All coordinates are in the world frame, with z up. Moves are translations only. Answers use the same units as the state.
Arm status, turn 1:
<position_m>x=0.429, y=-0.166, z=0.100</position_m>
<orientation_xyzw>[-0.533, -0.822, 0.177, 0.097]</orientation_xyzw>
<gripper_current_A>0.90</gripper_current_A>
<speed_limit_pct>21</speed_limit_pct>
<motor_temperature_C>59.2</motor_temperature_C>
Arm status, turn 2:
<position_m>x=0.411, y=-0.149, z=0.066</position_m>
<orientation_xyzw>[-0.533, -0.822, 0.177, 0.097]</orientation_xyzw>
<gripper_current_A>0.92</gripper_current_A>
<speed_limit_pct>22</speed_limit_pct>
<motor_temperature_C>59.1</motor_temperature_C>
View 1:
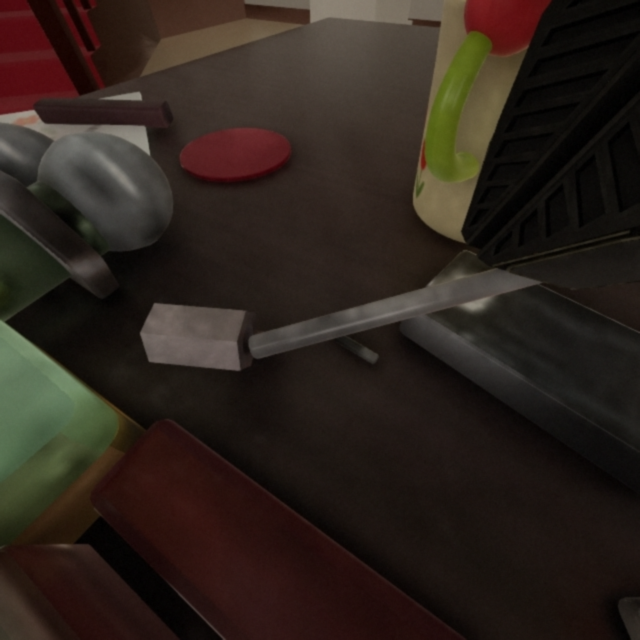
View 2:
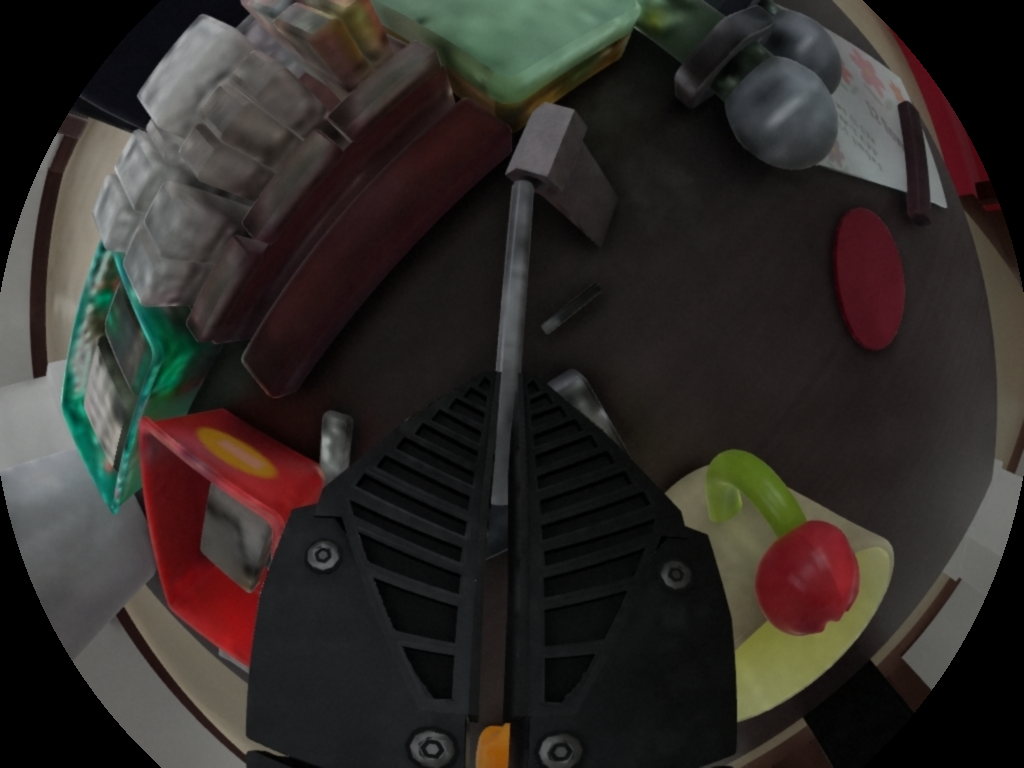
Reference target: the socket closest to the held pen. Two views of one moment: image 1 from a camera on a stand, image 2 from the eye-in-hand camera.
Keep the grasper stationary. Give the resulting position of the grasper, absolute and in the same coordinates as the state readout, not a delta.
x=0.411, y=-0.149, z=0.066

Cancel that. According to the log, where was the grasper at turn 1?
x=0.429, y=-0.166, z=0.100
